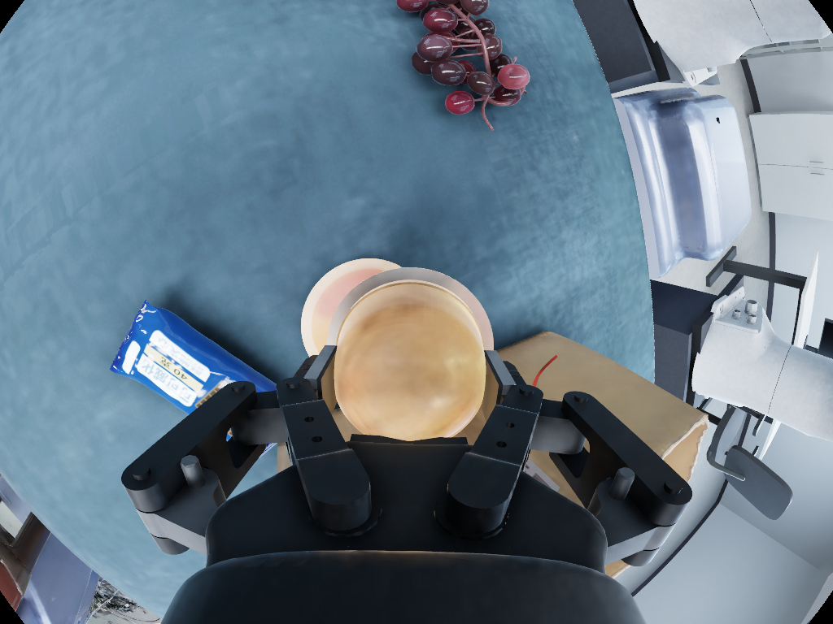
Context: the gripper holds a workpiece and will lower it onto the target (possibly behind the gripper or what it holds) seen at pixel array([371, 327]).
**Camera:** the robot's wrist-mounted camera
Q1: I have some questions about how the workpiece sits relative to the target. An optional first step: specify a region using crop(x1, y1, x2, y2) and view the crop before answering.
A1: crop(200, 200, 510, 510)
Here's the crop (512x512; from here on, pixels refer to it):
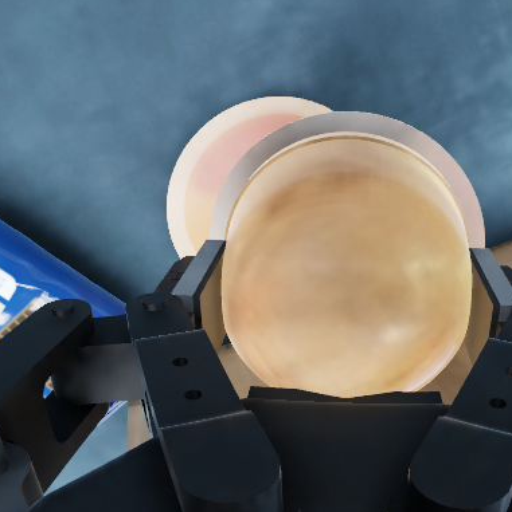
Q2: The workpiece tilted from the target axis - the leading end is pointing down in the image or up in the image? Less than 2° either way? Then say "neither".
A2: neither
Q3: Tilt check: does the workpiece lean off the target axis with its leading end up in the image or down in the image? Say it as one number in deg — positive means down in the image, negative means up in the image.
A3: -0.8
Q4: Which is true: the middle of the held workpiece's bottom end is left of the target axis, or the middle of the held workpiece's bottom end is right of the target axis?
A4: right
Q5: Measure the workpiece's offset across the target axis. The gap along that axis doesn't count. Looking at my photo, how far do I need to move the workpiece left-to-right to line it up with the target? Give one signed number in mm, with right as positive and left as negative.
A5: -11 mm
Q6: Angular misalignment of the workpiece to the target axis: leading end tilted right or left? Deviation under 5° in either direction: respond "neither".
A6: right
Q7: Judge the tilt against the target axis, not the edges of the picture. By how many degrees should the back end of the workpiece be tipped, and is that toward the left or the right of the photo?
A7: 18.9°, toward the right.
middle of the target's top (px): (283, 210)
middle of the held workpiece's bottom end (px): (353, 255)
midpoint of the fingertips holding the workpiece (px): (346, 279)
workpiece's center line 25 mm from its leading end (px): (353, 289)
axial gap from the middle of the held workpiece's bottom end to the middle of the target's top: 54 mm
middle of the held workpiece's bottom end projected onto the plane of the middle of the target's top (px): (309, 208)
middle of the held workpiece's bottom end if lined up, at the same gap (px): (320, 258)
